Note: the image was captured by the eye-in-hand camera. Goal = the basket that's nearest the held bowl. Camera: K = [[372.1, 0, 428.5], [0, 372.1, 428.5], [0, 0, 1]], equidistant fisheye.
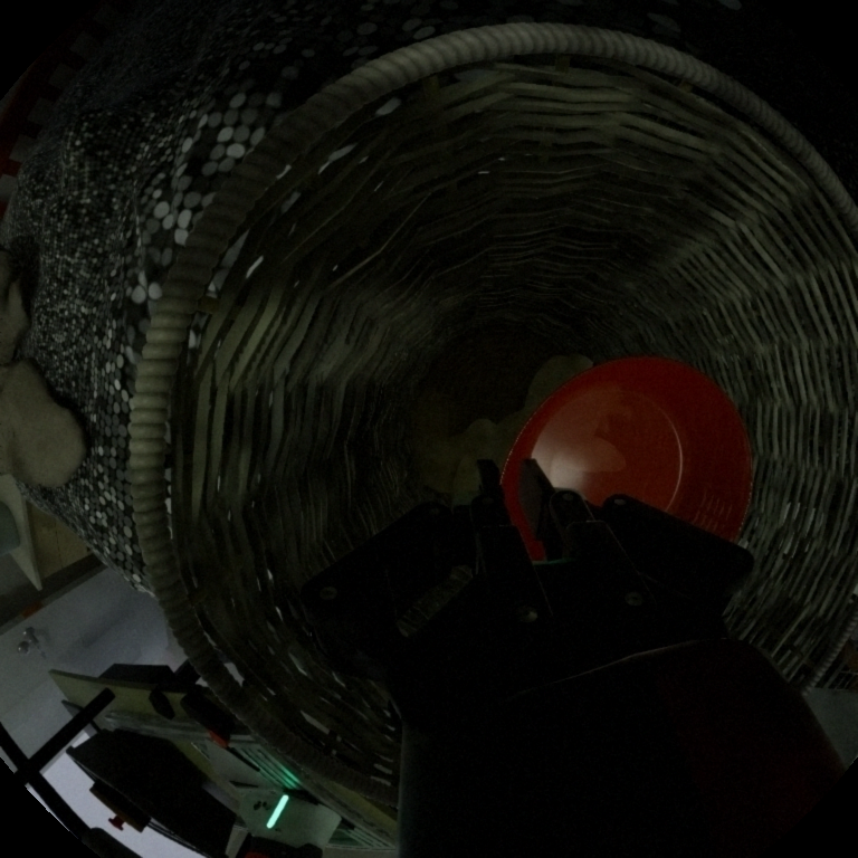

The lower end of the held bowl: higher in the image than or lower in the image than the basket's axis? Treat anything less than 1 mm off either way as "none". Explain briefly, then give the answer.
Leading end at (608, 473), basket at (553, 461)
Gap along the axis ≈ 35.3 mm
Pushed straight in, it lands at (588, 457)
Its miss has a component of 4.5 px up in the image
Scale that way ≈ 1.62 px/mm
Offset = 4.5 / 1.62 = 2.8 mm
=> Higher
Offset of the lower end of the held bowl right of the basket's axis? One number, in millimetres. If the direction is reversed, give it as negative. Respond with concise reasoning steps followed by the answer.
Leading end at (608, 473), basket at (553, 461)
Gap along the axis ≈ 35.3 mm
Pushed straight in, it lands at (588, 457)
Its miss has a component of 34.6 px right
Scale that way ≈ 1.57 px/mm
Offset = 34.6 / 1.57 = 22.0 mm
=> 22.0
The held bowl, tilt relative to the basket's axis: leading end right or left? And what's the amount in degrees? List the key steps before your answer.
Leading end at (608, 473)
30 mm back along its center line: (626, 492)
If it were straight, that would be at (629, 492)
The difference has a component of 3.1 px left
At about 1.98 px/mm, that's 3.1 / 1.98 = 1.6 mm
Its tail end leans asin(1.6 / 30) = 3° that way, so its leading end points right
=> Right, 3°
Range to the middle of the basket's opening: 22.7 cm
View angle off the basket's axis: 19°
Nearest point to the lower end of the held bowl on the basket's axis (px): (567, 479)
